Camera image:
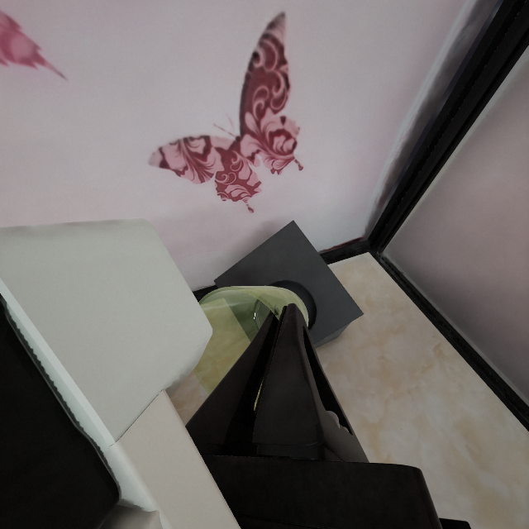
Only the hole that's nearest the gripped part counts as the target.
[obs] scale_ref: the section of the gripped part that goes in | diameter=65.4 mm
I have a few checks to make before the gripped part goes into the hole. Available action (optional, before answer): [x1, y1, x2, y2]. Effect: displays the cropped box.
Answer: [210, 230, 360, 380]
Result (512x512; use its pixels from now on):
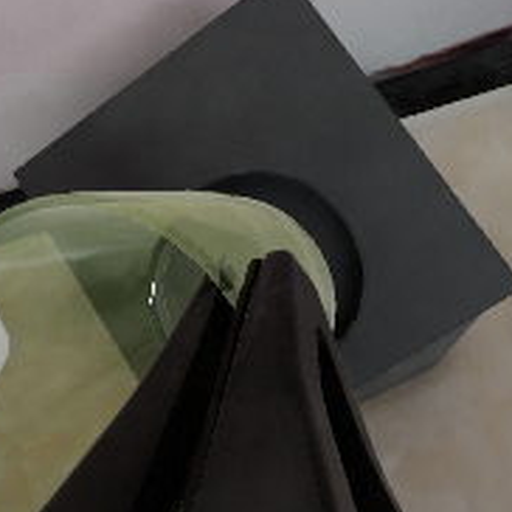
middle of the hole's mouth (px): (256, 274)
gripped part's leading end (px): (238, 294)
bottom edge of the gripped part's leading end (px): (241, 392)
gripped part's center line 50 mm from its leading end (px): (168, 344)
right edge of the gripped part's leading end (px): (336, 304)
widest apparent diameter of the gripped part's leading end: 203 px
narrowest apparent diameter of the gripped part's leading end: 178 px
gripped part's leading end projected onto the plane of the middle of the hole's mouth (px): (242, 289)
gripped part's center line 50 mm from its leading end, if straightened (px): (199, 333)
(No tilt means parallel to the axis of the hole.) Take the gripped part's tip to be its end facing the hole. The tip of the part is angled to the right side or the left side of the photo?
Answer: It is angled to the right side.
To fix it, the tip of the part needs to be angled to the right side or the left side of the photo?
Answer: It needs to be angled to the left side.
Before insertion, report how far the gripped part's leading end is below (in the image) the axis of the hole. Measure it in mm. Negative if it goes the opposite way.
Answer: 5.0
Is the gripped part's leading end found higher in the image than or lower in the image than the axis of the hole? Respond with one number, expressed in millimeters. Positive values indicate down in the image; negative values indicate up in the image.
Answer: 5.0
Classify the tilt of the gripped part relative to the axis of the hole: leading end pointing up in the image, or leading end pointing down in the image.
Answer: up
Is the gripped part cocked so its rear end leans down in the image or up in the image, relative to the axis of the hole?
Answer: down
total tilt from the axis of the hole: 10 degrees
